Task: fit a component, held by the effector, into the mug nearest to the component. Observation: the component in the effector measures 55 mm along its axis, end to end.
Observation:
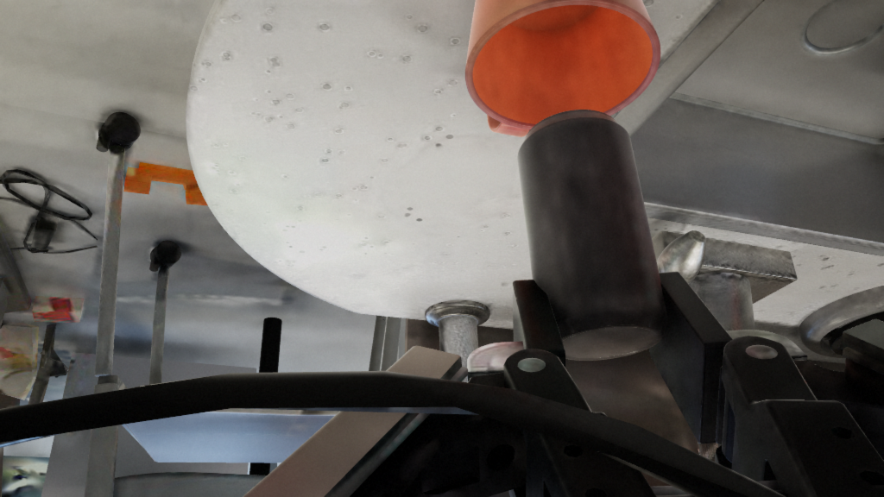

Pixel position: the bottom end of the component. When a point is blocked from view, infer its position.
[571, 138]

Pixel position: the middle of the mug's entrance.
[561, 73]

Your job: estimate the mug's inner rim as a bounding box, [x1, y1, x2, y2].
[472, 5, 653, 127]

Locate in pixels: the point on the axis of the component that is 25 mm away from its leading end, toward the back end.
[585, 225]

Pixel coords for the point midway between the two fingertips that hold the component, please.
[593, 306]

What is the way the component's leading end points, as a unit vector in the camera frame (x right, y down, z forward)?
[-0.06, -0.90, 0.44]

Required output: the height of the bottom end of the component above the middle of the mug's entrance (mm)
35.2

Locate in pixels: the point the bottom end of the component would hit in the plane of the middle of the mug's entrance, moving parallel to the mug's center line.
[557, 33]

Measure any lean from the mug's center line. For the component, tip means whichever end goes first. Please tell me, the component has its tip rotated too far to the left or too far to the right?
Too far to the left.

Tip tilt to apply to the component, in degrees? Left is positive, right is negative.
-2°

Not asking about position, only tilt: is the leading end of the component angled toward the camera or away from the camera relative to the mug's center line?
Toward

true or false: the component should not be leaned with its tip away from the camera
false

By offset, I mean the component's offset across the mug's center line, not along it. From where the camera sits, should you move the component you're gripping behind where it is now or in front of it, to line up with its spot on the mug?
Behind

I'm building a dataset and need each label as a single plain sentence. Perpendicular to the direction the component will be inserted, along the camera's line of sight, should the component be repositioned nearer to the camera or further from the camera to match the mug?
It should be repositioned further from the camera.
